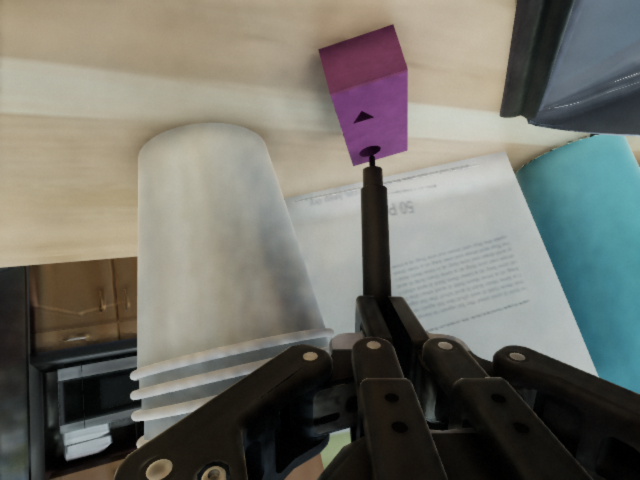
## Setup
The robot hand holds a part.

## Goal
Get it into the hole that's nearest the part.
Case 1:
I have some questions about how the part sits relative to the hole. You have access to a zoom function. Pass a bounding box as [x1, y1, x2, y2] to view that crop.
[320, 120, 420, 220]
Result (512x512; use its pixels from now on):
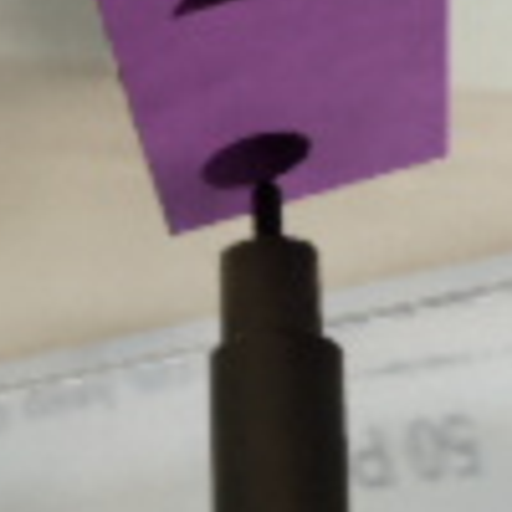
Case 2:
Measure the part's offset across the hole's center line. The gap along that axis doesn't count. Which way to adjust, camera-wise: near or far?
Near.
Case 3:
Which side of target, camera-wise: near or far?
Far.
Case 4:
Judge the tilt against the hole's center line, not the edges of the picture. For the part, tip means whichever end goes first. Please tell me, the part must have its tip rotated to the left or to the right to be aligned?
To the left.
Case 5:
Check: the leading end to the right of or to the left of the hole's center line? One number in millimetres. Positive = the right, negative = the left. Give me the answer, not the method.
0
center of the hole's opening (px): (255, 160)
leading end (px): (265, 180)
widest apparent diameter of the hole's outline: 115 px
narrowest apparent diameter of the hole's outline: 48 px
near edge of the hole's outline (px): (248, 136)
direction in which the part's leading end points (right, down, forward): [0.00, -0.97, 0.25]
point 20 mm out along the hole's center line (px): (316, 379)
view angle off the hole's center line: 65 degrees
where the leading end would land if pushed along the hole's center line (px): (262, 168)
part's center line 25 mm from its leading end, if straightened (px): (341, 454)
